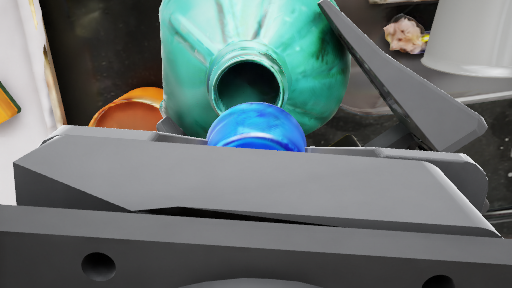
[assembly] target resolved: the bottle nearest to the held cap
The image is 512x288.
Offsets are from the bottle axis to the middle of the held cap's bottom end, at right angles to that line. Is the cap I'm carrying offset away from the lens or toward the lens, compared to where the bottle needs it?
It's offset away from the lens.
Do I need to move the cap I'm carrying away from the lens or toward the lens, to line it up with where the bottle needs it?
I need to move it toward the lens.
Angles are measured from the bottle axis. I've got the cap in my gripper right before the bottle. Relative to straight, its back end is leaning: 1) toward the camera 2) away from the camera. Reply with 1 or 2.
2
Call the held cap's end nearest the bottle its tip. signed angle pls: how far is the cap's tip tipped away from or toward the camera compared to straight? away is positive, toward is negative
-11°
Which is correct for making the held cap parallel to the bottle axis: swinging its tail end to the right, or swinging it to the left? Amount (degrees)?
right, 1 degree
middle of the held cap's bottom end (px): (256, 145)
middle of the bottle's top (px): (248, 94)
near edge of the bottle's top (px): (247, 57)
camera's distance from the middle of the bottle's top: 16.9 cm
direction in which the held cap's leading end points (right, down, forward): [0.01, -0.52, 0.86]
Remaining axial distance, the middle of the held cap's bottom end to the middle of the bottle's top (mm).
Hard to tell when looking along the axis: probably 1 to 19 mm. A side view would settle it.
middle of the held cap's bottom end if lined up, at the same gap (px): (248, 105)
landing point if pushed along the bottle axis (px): (255, 131)
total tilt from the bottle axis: 11 degrees
